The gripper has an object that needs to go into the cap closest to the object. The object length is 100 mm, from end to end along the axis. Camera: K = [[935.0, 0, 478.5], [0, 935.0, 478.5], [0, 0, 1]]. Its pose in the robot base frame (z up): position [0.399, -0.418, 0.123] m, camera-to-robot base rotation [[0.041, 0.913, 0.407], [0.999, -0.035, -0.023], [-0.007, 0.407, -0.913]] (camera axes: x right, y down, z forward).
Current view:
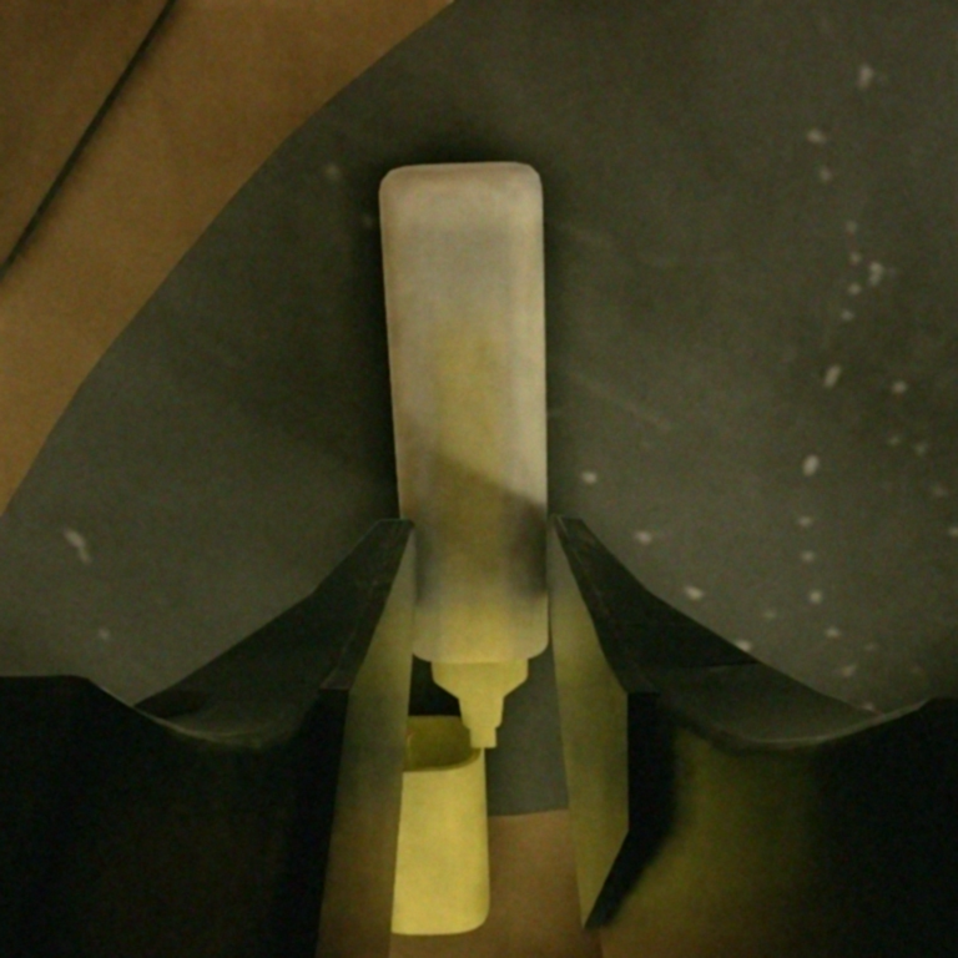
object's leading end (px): [483, 745]
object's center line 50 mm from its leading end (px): [473, 493]
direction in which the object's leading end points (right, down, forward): [0.03, 0.92, 0.39]
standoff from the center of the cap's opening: 1.3 mm
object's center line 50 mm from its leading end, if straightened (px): [470, 495]
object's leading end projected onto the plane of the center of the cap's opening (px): [483, 751]

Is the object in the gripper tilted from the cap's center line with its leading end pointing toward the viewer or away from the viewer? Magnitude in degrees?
toward, 1 degree

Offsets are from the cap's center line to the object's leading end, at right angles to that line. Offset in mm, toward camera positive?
3.8 mm

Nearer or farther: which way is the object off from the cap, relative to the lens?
Nearer

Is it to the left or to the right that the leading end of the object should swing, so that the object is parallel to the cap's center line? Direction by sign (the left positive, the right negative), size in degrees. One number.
0

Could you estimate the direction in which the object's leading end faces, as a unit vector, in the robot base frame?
[1.00, -0.01, 0.02]

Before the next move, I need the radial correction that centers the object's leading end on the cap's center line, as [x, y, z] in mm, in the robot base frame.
[0.0, -11.9, -2.8]

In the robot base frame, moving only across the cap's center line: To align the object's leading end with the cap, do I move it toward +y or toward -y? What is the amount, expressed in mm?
-y, 11.9 mm

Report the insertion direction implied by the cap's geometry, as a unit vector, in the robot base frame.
[1.00, 0.00, 0.00]

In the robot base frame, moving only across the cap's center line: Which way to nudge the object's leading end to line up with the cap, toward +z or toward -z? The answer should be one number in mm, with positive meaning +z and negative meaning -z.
-2.8
